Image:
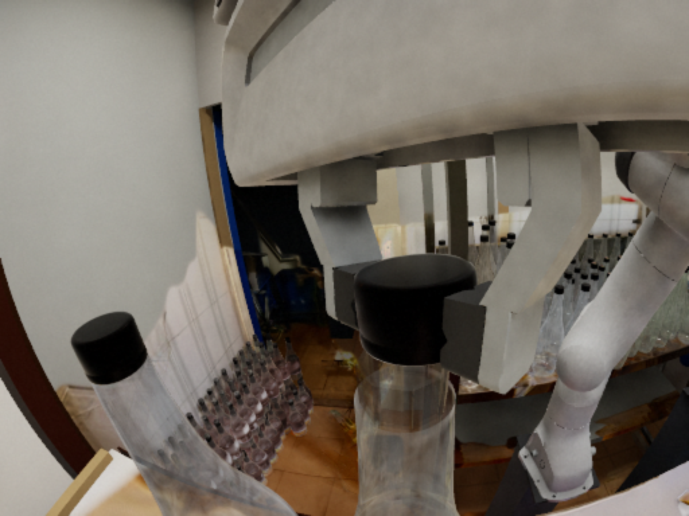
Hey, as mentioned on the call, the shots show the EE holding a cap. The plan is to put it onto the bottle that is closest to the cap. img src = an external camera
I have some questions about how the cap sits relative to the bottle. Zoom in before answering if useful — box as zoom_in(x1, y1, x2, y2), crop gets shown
zoom_in(320, 180, 540, 400)
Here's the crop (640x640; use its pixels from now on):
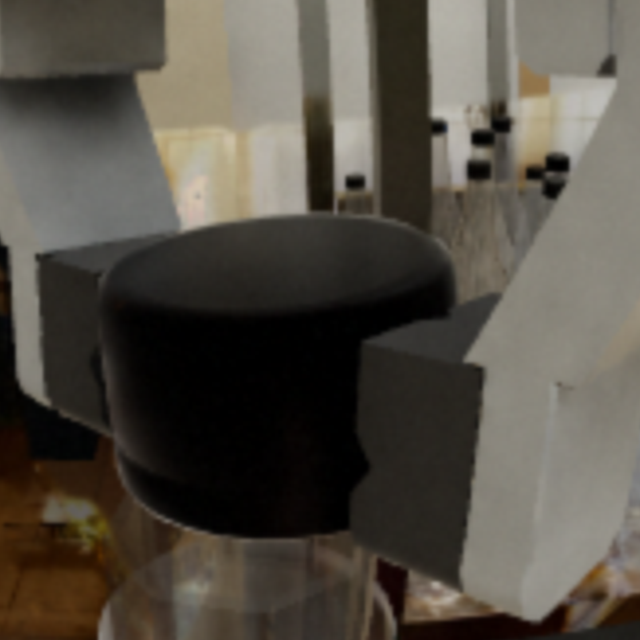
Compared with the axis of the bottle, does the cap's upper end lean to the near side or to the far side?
Far side
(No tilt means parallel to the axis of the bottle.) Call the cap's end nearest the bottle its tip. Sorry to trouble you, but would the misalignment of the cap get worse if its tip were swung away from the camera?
No
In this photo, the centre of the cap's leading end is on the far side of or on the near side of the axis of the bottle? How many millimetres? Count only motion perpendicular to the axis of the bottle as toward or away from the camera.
Far side, 4.9 mm
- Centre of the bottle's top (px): (243, 520)
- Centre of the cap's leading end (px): (287, 446)
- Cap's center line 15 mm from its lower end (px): (275, 286)
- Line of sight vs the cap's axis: 61.1°
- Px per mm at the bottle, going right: 11.6
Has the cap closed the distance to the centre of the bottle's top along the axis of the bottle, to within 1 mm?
No
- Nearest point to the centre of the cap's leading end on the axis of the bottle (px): (242, 478)
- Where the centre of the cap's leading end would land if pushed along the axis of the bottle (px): (287, 487)
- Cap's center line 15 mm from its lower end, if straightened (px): (284, 289)
